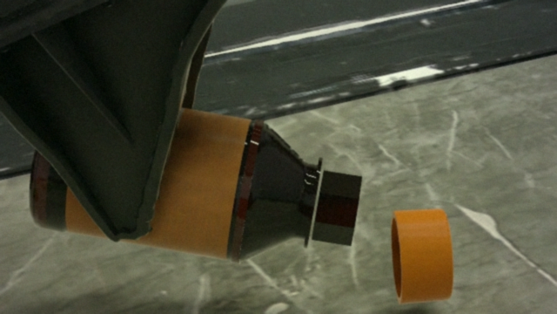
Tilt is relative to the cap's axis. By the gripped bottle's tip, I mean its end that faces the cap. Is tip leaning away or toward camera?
toward
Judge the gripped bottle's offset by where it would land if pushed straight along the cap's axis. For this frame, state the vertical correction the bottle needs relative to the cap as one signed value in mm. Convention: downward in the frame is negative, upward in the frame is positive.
-15.1 mm
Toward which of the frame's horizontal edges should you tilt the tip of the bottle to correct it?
Toward the top edge
